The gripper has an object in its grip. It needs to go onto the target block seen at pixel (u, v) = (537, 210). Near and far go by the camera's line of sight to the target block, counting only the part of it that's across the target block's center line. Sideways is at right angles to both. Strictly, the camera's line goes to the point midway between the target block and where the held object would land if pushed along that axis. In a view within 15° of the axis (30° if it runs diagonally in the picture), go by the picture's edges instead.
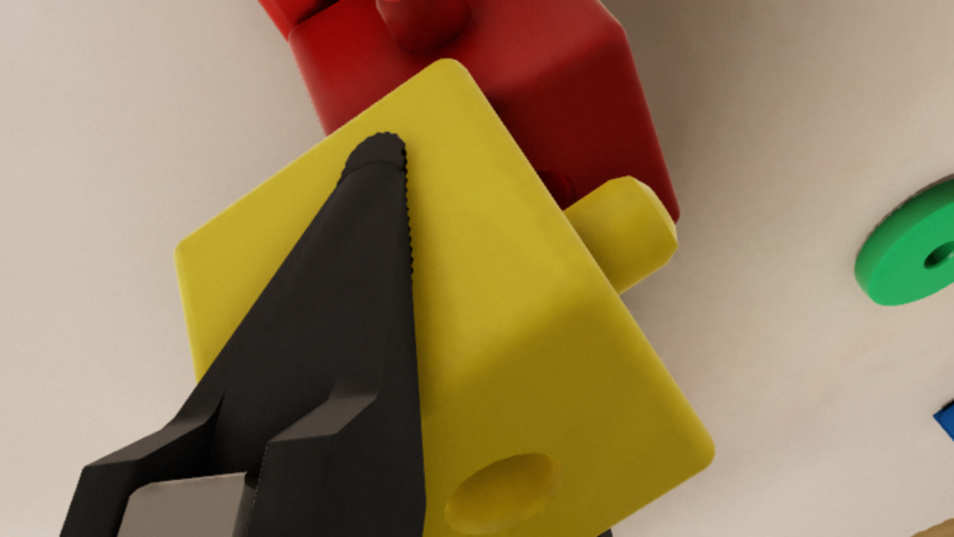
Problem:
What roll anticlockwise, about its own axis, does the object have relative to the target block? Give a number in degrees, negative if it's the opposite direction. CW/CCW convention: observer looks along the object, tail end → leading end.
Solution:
5
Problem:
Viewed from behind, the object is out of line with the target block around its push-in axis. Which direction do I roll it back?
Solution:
Clockwise
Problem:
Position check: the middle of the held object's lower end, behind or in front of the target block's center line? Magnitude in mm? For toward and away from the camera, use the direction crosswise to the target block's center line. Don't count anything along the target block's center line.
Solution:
9 mm in front
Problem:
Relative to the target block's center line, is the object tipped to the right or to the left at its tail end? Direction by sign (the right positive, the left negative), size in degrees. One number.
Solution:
0
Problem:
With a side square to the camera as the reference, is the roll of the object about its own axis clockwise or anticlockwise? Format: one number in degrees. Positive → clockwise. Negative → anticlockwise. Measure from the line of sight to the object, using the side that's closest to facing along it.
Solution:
-14
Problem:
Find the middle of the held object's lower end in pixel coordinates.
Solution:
(392, 241)
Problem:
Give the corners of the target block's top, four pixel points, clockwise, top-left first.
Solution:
(350, 193), (623, 30), (687, 224), (469, 351)
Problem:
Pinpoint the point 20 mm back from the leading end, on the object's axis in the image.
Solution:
(449, 369)
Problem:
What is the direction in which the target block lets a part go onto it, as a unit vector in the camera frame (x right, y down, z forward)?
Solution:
[-0.35, -0.65, 0.67]
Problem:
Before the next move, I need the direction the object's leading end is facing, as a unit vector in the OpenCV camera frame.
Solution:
[-0.34, -0.65, 0.68]
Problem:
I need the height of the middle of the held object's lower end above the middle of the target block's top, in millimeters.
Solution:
2
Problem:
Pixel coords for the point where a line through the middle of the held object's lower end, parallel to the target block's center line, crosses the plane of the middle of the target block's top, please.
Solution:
(387, 231)
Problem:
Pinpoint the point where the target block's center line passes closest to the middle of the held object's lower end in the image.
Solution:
(542, 218)
